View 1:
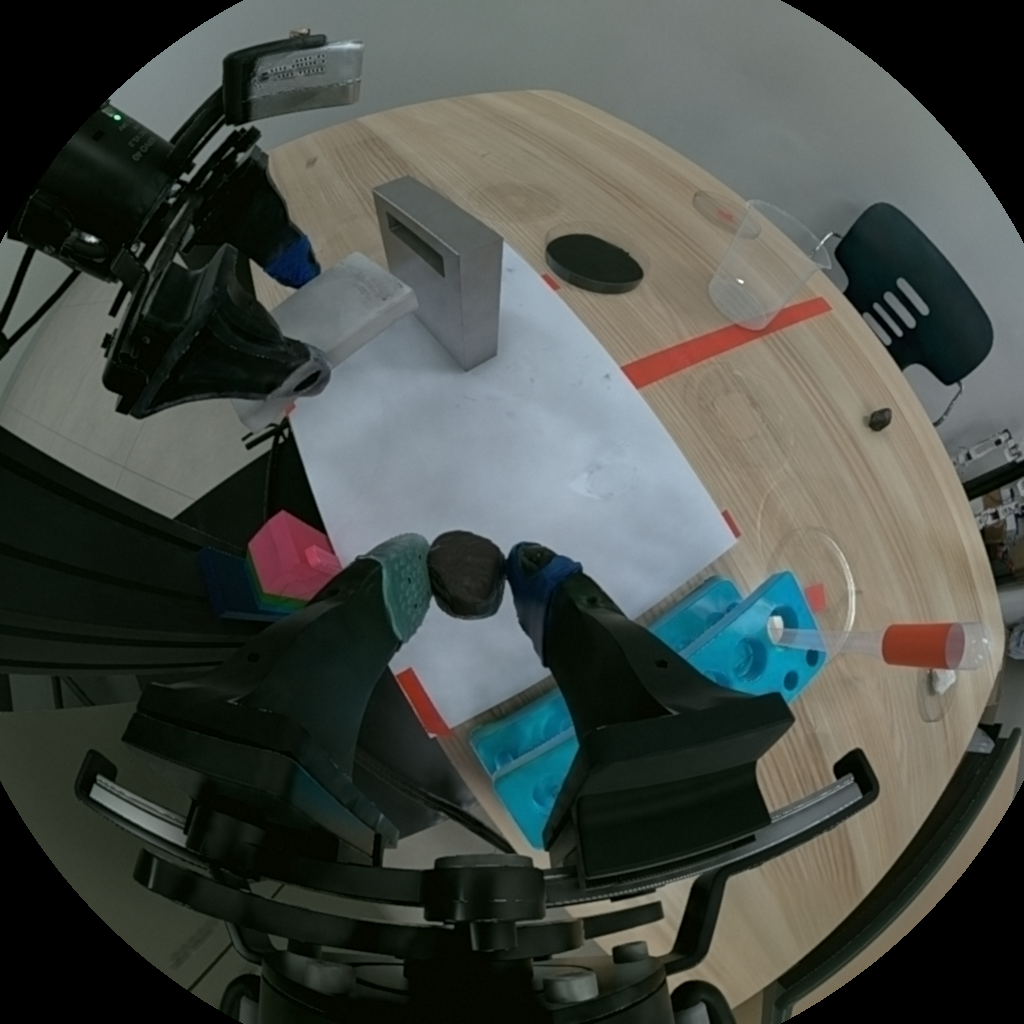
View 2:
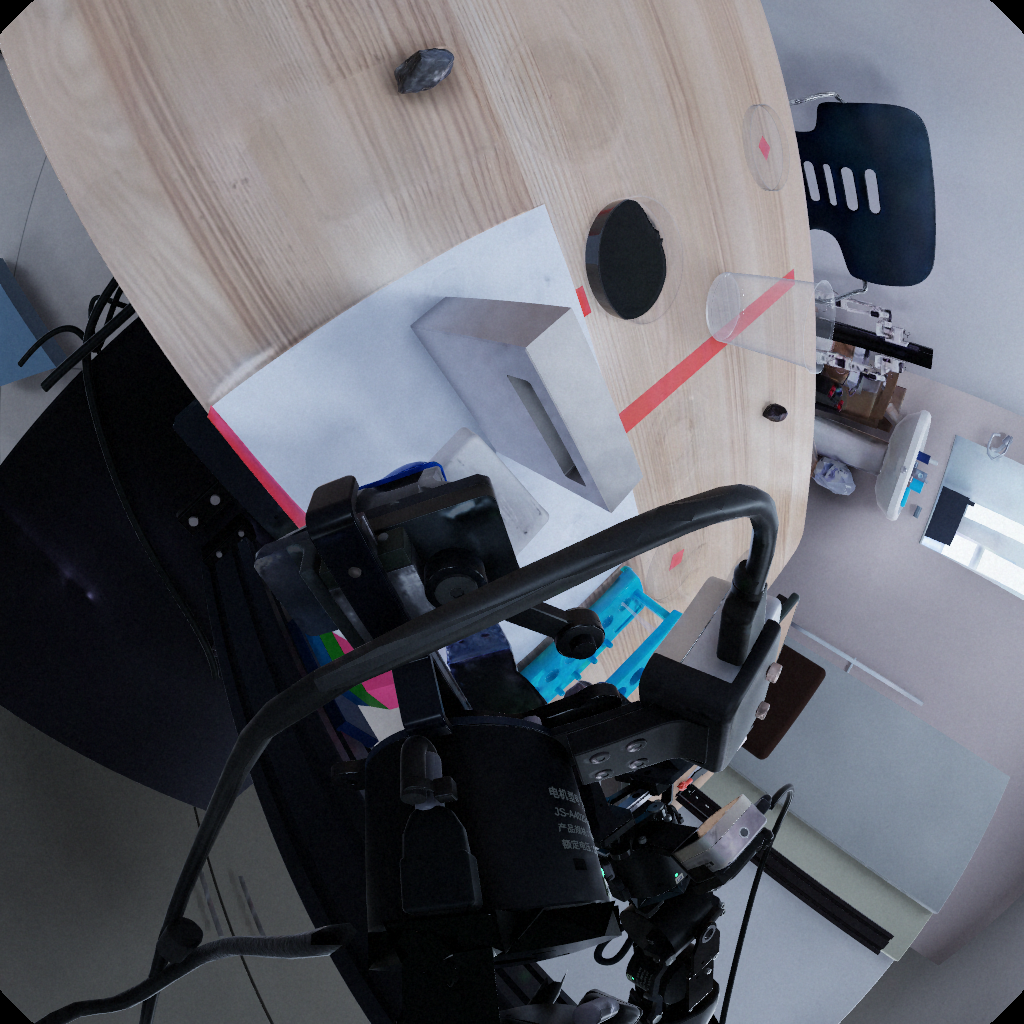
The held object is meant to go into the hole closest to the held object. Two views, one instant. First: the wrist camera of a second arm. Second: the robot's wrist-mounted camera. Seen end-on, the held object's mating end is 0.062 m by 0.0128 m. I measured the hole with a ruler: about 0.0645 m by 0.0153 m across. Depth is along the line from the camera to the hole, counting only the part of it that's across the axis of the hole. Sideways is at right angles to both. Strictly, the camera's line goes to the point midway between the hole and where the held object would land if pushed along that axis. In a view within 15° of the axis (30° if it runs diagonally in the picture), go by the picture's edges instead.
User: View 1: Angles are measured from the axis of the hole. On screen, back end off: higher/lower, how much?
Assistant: Lower, 5.8°

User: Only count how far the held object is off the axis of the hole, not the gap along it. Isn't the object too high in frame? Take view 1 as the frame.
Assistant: No

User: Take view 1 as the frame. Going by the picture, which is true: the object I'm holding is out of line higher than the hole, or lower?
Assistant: lower
